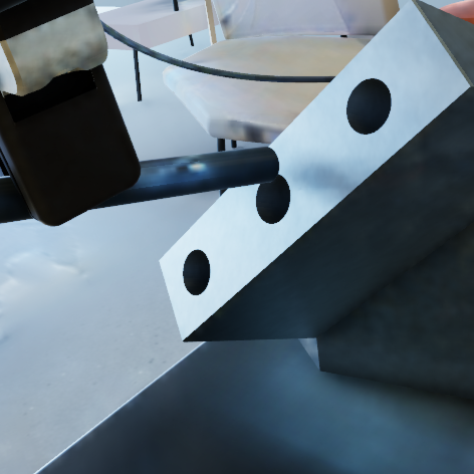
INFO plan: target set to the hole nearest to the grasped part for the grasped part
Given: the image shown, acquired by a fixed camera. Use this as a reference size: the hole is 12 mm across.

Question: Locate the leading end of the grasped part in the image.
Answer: (268, 164)

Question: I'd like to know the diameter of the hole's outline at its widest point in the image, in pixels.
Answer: 51 px

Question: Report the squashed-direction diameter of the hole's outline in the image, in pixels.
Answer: 34 px

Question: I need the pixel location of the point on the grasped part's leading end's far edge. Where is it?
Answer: (257, 162)

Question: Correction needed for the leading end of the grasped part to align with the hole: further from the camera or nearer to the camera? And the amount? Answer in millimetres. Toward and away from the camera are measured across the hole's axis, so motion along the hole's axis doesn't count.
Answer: further, 1.5 mm

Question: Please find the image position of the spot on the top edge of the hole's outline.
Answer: (276, 173)

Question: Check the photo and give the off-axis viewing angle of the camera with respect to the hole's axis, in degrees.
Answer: 47 degrees

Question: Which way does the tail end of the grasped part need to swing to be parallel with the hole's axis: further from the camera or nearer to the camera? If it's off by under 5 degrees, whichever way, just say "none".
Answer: none

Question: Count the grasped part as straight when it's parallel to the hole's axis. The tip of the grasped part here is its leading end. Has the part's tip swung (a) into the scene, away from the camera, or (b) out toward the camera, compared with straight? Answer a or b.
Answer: b

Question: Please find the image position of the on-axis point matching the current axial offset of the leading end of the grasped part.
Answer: (259, 196)

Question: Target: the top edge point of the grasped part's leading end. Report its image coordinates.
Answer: (267, 146)

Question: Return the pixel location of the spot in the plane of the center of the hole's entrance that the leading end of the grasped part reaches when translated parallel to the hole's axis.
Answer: (282, 166)

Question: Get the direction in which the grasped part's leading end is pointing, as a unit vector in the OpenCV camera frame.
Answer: [0.81, -0.09, 0.58]

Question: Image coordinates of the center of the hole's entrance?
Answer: (272, 198)

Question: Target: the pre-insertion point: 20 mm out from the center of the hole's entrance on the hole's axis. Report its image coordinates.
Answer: (206, 189)

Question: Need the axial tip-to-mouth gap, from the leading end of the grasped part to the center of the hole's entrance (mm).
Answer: 4.4 mm

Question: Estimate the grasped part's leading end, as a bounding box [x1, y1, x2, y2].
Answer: [257, 146, 280, 182]

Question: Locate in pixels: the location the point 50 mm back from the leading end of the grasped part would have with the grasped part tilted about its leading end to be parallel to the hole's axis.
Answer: (73, 130)
